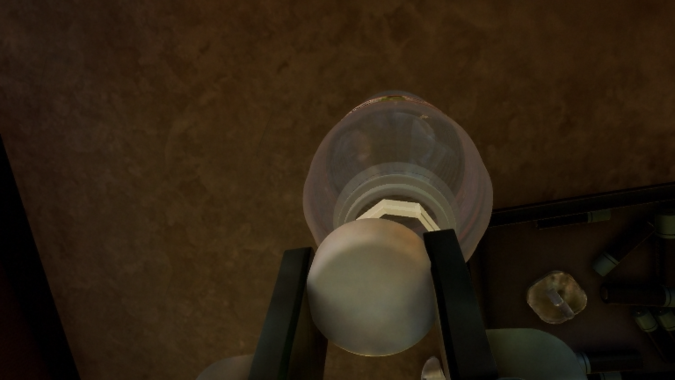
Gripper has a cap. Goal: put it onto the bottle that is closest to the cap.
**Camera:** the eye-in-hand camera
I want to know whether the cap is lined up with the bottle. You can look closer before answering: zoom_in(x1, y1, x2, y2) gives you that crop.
zoom_in(240, 110, 480, 350)
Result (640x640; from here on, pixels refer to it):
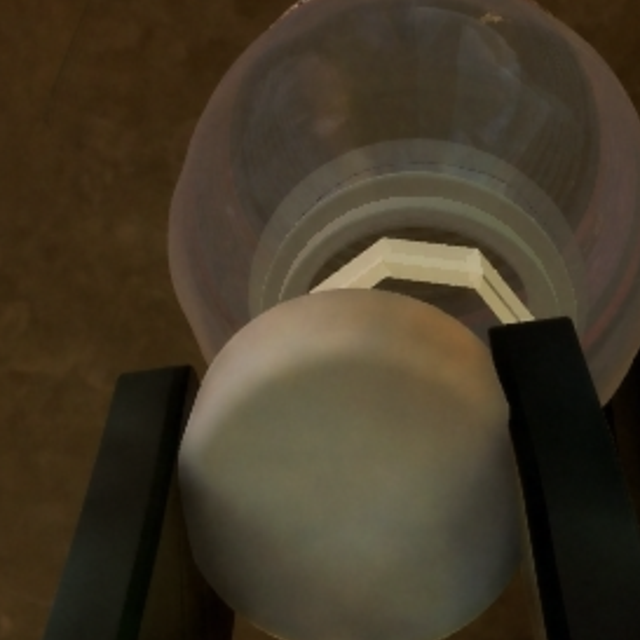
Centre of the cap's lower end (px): [355, 444]
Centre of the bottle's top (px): [416, 379]
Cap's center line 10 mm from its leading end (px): [352, 502]
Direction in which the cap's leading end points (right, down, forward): [0.10, -0.24, 0.96]
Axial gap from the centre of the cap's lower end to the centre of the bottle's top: 7 mm
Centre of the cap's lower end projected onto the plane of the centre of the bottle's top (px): [359, 407]
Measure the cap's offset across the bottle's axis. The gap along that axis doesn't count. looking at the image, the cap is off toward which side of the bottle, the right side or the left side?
the left side
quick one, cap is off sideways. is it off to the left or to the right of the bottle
to the left
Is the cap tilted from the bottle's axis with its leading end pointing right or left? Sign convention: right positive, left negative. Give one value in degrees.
-1
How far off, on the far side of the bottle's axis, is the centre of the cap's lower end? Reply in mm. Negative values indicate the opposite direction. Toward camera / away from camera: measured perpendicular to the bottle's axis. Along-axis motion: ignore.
+3
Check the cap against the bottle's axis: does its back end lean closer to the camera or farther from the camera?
Closer
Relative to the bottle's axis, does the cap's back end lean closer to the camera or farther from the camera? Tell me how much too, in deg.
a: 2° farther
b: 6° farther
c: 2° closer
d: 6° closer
c
